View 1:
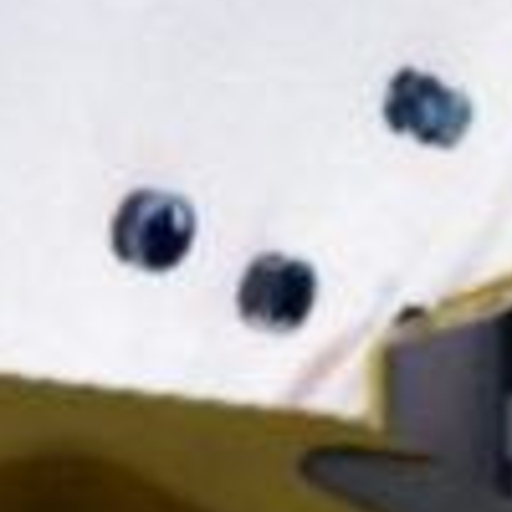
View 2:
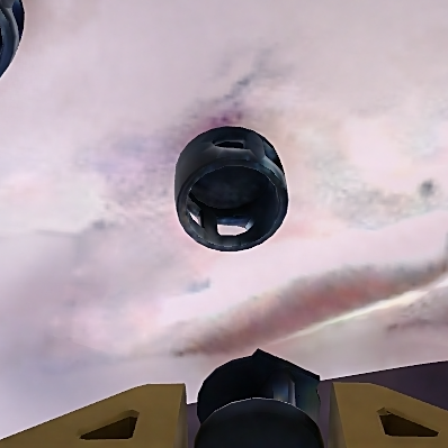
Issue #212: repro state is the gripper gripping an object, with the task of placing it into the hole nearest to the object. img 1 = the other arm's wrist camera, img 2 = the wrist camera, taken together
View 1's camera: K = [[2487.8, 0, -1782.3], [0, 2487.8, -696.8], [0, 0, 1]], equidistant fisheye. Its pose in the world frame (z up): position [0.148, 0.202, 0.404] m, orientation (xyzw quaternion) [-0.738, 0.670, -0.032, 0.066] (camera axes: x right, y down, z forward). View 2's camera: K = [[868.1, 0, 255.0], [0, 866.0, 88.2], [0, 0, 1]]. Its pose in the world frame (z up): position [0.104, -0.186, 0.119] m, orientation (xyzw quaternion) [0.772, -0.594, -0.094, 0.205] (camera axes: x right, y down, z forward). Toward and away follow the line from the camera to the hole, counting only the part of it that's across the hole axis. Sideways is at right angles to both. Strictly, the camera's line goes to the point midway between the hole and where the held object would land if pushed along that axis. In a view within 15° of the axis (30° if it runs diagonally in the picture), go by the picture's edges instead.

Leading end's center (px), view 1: [405, 338]
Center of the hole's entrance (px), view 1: [292, 298]
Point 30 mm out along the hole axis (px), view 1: [387, 325]
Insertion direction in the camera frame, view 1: [0.04, 0.14, 0.99]
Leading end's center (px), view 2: [258, 402]
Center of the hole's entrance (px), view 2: [233, 207]
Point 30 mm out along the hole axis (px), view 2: [253, 354]
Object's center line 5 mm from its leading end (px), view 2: [258, 438]
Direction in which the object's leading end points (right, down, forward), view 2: [0.00, -0.41, 0.91]
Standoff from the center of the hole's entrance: 35 mm
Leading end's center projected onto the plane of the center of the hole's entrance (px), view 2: [233, 217]
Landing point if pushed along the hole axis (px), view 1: [292, 305]

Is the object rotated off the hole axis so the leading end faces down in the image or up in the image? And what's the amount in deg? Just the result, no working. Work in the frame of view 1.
Up, 1.4 deg

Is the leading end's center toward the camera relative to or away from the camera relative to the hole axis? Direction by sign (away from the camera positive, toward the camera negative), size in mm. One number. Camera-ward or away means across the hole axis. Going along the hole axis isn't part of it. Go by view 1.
1

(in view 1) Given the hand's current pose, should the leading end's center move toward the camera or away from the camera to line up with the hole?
Toward

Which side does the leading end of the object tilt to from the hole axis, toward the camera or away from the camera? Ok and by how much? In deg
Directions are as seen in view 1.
Away, 5.5 deg

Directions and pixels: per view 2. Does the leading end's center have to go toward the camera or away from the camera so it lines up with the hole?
Toward

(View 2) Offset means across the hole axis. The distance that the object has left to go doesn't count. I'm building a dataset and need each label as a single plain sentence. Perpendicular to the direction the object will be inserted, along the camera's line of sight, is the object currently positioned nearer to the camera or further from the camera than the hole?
It is positioned further from the camera.

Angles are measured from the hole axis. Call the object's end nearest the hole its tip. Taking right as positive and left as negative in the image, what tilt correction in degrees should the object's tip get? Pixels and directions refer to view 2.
-5.2°

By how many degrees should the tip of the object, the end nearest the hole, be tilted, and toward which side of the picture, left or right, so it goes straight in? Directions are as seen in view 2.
5.2° to the left
